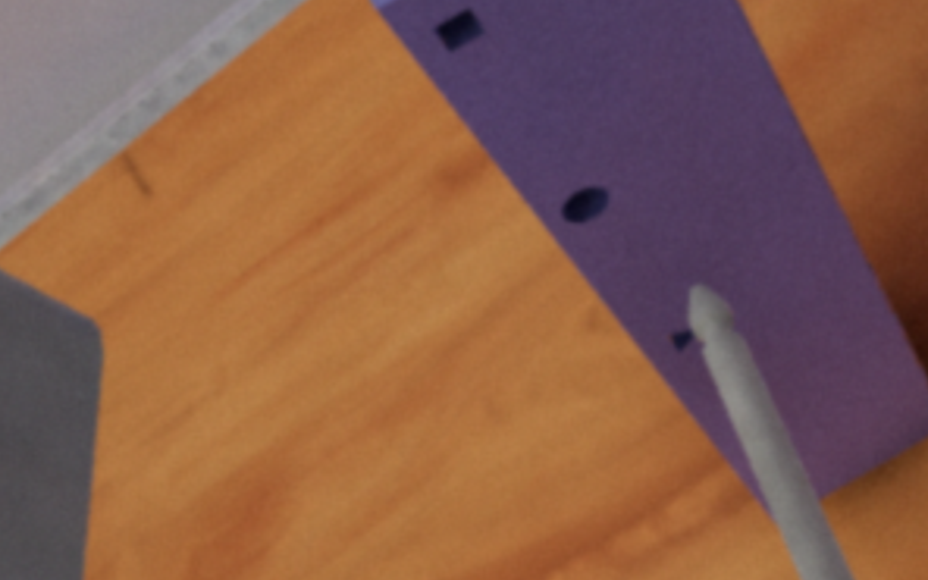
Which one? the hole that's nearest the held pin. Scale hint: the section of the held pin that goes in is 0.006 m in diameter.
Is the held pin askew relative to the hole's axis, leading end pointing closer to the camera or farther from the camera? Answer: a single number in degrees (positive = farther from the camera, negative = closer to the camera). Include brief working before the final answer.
If it were straight, the held pin would be seen about 57° from end-on
It's seen about 49° from end-on
Its tail end leans 57 - 49 = 8° closer to the camera, so its leading end points farther from the camera
Answer: 8
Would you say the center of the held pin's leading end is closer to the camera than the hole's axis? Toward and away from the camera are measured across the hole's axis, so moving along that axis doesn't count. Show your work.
Leading end at (697, 289), hole at (586, 205)
Gap along the axis ≈ 19.1 mm
Pushed straight in, it lands at (646, 194)
Its miss has a component of 18.4 px farther from the camera
Scale that way ≈ 3.98 px/mm
Offset = 18.4 / 3.98 = 4.6 mm
Answer: no
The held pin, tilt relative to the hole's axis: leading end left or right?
right
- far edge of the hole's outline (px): (593, 218)
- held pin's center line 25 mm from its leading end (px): (755, 419)
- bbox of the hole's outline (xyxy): [562, 187, 609, 222]
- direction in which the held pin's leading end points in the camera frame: [-0.27, -0.61, 0.74]
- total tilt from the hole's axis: 9°
